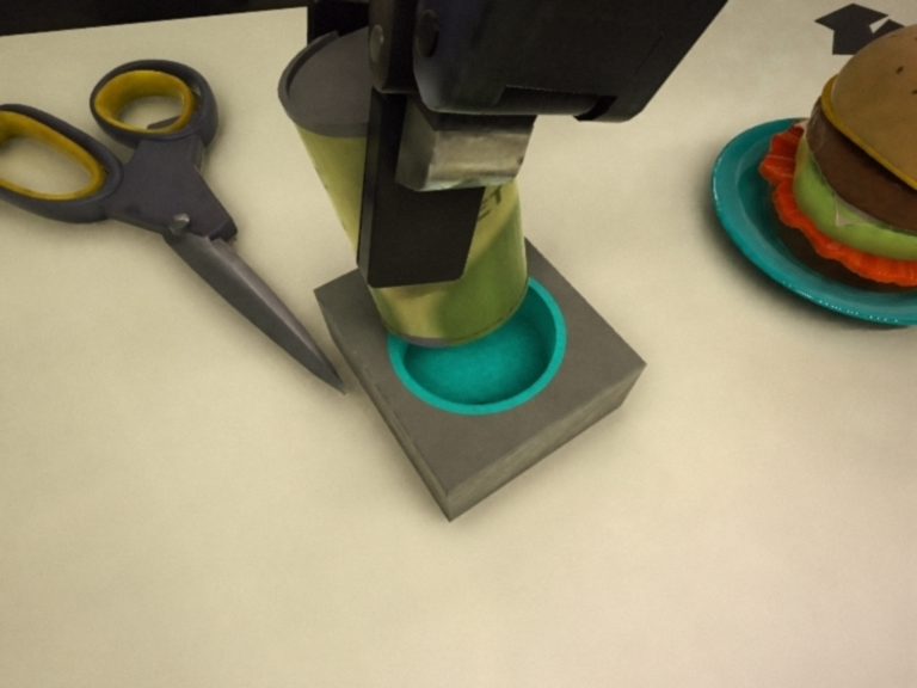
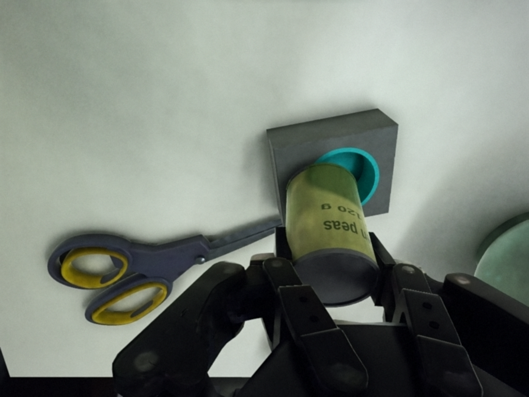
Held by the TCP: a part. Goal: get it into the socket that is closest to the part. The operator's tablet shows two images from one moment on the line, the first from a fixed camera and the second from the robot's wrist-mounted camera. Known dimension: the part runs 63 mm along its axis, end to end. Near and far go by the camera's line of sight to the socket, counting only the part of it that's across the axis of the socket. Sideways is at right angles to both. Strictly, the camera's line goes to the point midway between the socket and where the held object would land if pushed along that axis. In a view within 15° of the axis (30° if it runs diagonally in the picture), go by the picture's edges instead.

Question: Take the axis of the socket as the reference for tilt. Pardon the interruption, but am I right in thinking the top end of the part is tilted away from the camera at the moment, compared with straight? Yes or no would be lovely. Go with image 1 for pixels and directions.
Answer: Yes
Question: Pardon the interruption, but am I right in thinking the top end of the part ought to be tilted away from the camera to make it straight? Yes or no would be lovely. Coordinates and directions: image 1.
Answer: No
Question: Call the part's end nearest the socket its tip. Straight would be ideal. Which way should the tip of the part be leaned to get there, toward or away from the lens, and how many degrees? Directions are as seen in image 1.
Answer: Away from the lens, 5.7°
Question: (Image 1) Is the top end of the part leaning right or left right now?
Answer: Left
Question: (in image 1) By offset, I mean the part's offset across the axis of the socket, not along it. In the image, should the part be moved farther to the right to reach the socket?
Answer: Yes
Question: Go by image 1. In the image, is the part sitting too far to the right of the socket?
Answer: No
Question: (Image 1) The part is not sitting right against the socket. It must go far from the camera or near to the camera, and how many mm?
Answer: Near to the camera, by 12 mm.
